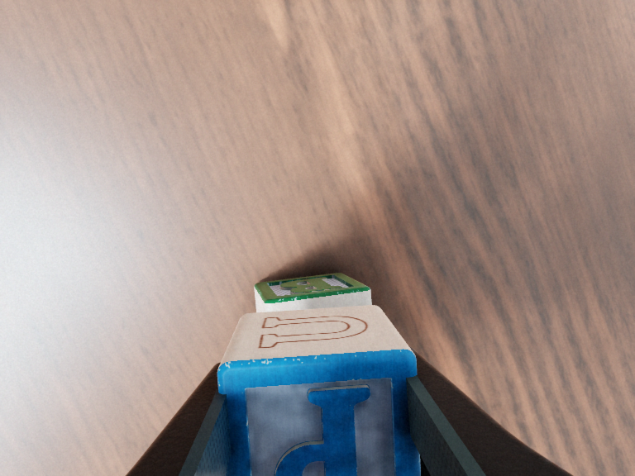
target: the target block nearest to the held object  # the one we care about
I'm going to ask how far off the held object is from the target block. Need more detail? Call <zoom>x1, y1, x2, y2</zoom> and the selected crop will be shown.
<zoom>130, 176, 430, 476</zoom>
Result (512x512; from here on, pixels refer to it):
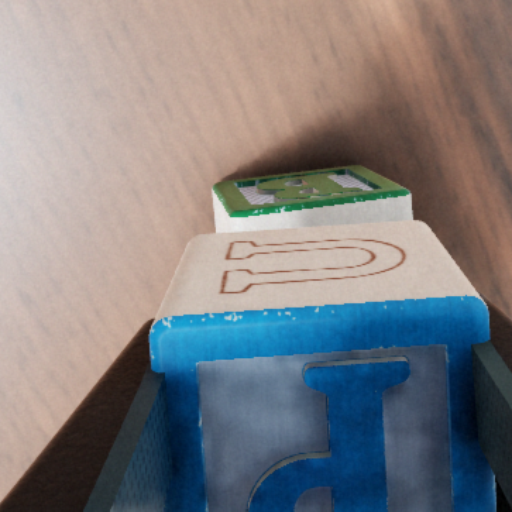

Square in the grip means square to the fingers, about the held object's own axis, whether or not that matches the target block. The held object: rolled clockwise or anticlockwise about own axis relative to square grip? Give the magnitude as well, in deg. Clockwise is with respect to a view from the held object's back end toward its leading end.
Clockwise, 1°

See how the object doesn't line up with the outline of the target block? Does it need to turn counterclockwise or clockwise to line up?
counterclockwise

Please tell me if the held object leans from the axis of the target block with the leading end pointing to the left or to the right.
Right

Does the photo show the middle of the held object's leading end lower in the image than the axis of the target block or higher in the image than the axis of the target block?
Higher

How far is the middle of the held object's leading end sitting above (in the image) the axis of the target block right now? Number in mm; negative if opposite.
+2.5

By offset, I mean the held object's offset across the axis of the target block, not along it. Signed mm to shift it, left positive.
-9.3 mm

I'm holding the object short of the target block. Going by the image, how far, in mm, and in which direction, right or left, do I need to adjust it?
9.3 mm, right
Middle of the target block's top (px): (332, 293)
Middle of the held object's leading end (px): (315, 342)
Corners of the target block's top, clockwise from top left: (231, 212), (412, 188), (426, 367), (249, 400)
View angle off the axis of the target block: 22°
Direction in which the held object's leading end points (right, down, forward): [-0.05, -0.10, 0.99]

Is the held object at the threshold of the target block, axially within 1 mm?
No
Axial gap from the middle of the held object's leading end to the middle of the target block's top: 27.6 mm
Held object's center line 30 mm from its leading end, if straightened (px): (390, 459)
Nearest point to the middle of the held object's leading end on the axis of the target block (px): (384, 355)
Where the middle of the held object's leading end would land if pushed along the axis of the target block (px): (276, 281)
